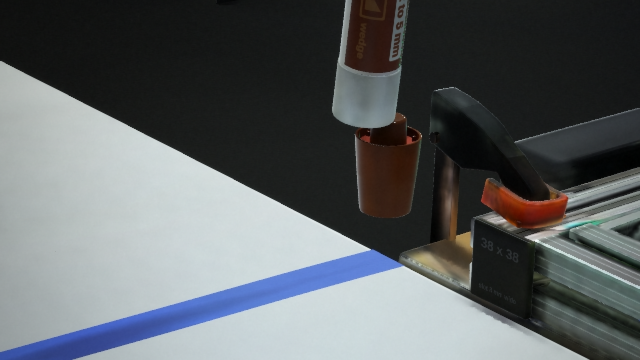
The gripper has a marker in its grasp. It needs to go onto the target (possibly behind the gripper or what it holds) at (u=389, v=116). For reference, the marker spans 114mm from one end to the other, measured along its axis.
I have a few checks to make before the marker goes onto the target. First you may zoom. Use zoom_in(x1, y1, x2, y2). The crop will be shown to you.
zoom_in(260, 0, 450, 190)
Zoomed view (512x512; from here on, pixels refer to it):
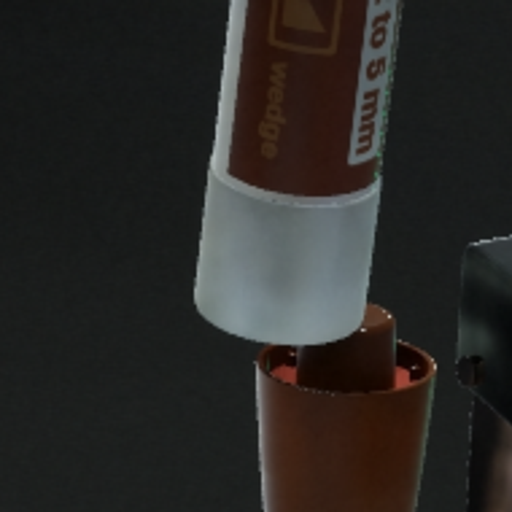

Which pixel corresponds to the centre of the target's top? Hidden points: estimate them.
(348, 314)

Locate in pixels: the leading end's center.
(278, 309)

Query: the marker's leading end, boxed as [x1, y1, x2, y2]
[193, 272, 363, 346]

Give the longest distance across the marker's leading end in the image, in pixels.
170

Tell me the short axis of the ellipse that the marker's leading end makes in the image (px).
72

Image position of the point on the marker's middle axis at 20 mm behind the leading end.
(300, 133)

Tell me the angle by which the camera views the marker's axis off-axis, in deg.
65

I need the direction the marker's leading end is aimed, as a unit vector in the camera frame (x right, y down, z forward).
[-0.10, 0.89, 0.45]

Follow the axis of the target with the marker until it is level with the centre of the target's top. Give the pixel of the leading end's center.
(278, 319)

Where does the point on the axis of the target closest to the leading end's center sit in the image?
(348, 304)

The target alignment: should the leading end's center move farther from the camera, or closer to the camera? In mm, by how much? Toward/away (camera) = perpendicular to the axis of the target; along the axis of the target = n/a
2.5 mm farther

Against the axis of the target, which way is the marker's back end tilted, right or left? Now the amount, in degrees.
4° right

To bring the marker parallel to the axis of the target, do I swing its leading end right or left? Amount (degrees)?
4° right

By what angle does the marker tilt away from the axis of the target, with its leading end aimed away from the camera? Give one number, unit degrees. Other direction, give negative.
6

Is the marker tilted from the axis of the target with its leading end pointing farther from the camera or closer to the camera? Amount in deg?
6° farther

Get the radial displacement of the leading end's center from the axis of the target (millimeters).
7.7
